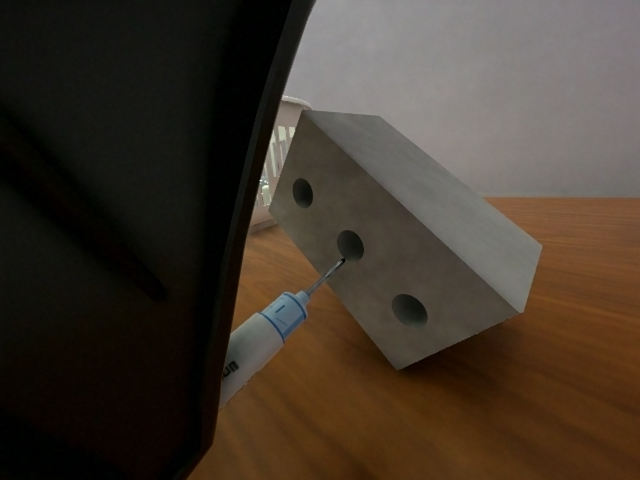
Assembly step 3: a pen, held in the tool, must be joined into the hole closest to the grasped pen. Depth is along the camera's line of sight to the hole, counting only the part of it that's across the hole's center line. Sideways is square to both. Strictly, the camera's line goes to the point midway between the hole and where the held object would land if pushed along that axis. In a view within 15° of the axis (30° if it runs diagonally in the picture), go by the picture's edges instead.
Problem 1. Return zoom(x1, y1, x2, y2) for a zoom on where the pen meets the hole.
zoom(280, 220, 400, 340)
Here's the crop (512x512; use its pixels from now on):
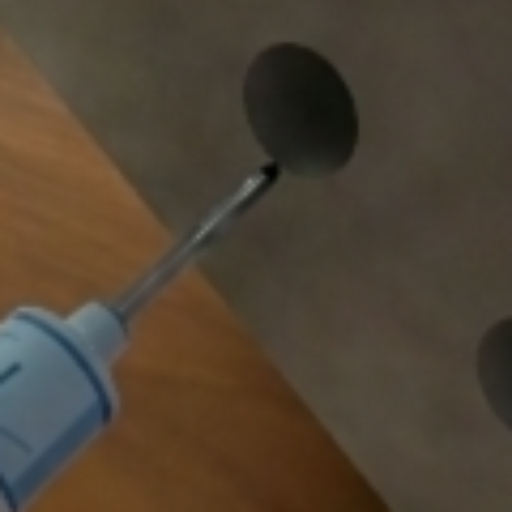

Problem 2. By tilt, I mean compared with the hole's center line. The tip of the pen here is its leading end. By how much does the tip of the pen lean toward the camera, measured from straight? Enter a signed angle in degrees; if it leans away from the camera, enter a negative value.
6°

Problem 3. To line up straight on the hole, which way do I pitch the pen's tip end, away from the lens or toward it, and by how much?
Away from the lens, 6°

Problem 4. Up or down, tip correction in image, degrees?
Down 11°

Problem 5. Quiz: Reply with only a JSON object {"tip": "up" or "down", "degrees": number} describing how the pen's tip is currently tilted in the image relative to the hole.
{"tip": "up", "degrees": 11}

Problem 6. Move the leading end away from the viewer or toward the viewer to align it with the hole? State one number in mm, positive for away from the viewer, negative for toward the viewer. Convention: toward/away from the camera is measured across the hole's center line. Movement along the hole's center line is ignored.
-2.5
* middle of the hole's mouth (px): (298, 111)
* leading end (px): (276, 167)
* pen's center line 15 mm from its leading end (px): (151, 283)
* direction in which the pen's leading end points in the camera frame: [0.64, -0.49, 0.60]
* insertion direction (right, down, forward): [0.69, -0.29, 0.66]
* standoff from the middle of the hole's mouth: 2.5 mm
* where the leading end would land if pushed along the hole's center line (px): (296, 156)
